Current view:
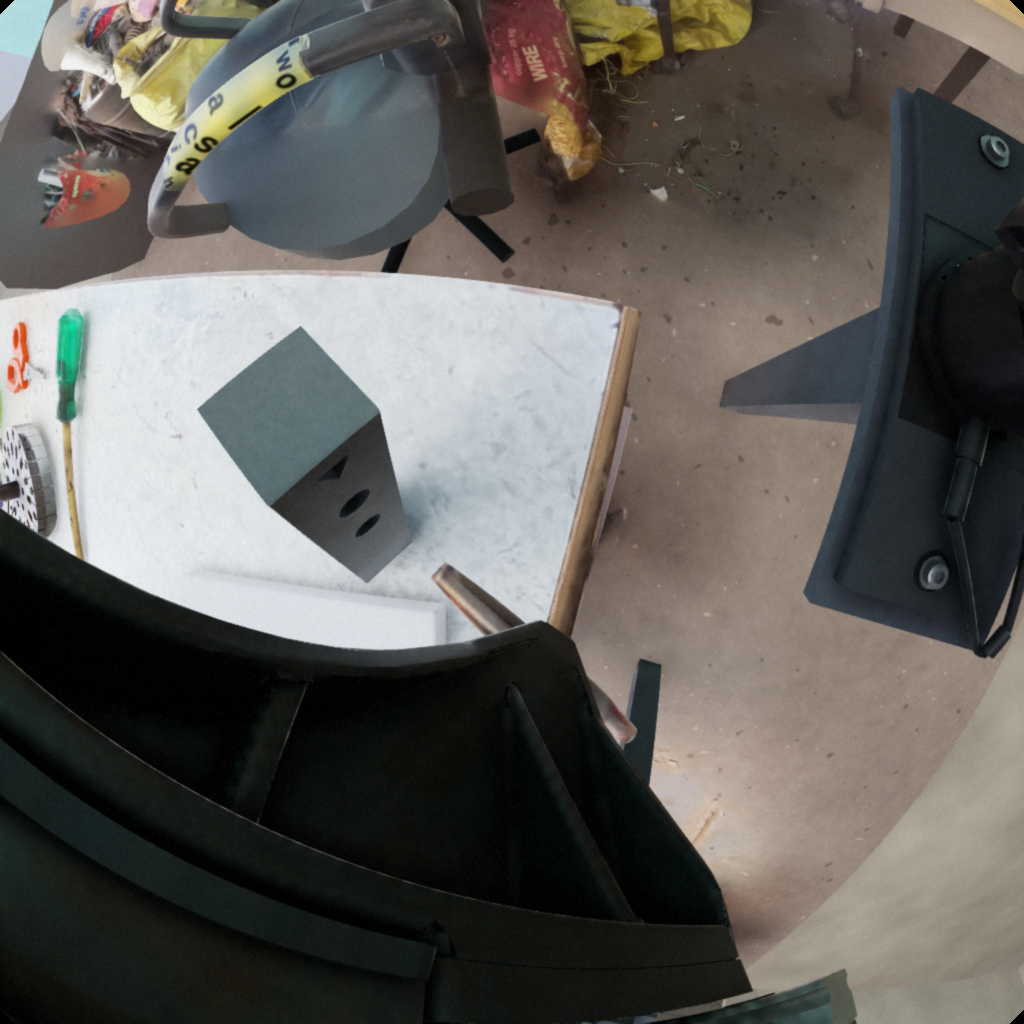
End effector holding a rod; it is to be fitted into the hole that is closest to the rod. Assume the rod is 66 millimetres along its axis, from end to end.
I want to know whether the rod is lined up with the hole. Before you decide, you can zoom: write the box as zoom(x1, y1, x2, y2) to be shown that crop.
zoom(320, 430, 580, 690)
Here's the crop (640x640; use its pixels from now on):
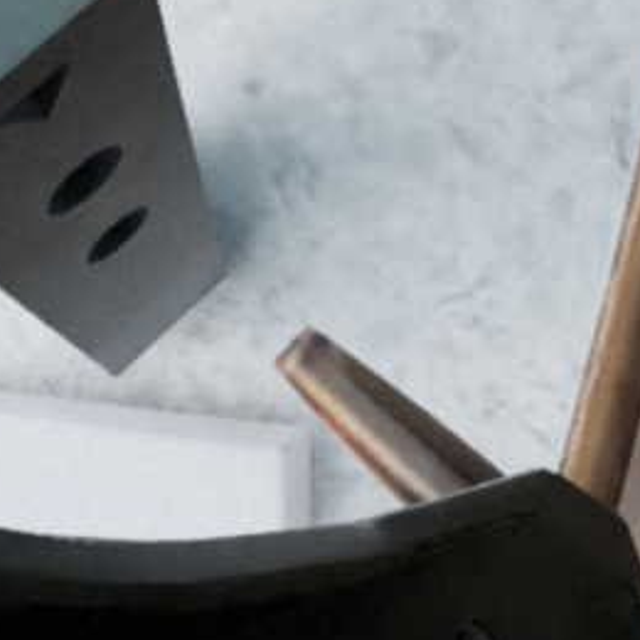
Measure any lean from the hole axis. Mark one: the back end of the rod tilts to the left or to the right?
right
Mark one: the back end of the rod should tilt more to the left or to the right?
left
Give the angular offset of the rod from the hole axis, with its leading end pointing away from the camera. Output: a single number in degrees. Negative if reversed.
-7
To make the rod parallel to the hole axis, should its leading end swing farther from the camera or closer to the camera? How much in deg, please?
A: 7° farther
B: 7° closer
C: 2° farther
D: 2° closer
A
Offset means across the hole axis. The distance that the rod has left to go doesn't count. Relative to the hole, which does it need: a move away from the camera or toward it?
away
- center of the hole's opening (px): (85, 180)
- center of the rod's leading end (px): (289, 343)
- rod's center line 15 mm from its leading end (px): (406, 449)
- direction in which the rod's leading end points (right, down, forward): [-0.73, -0.68, -0.06]
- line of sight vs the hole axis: 72°
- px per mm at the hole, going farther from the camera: 3.0
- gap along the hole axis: 25.9 mm
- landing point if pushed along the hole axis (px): (110, 149)
